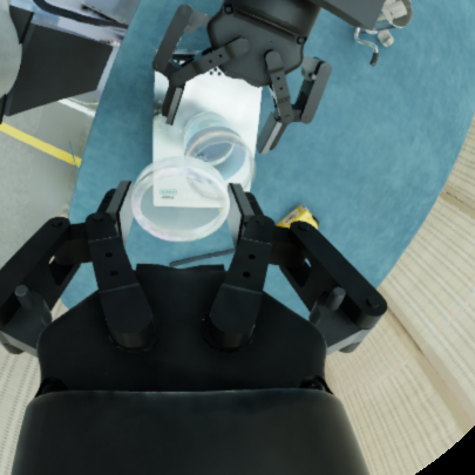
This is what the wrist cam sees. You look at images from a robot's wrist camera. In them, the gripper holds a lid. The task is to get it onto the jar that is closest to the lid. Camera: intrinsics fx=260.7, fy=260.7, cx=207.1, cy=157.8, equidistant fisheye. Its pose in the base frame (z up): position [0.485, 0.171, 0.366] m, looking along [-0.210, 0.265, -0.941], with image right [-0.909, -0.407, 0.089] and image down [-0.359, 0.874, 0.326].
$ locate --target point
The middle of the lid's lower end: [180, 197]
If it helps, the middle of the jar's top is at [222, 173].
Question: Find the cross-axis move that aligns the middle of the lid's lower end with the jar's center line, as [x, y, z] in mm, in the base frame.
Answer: [-28.2, -10.6, 0.0]

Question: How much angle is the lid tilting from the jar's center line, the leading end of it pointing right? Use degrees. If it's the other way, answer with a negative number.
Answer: 3

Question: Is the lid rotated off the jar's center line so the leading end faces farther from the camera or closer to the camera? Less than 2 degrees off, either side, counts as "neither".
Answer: Closer

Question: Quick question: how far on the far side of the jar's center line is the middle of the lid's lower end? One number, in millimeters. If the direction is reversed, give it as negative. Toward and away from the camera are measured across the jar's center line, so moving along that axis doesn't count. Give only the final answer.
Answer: -6.4

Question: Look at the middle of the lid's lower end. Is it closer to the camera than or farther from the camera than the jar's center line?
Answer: Closer

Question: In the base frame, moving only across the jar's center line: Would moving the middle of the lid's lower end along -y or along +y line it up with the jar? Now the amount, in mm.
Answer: -y, 10.6 mm

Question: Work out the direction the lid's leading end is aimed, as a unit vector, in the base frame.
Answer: [0.06, -0.17, -0.98]

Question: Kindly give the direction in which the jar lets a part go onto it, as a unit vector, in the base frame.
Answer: [0.00, 0.00, -1.00]

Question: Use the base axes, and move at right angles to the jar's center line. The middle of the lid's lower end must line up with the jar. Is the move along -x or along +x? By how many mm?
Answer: -x, 28.2 mm
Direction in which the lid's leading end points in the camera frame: [-0.07, -0.49, 0.87]
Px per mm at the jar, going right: 1.4
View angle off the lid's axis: 38 degrees
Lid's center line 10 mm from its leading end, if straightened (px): [180, 205]
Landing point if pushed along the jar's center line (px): [180, 172]
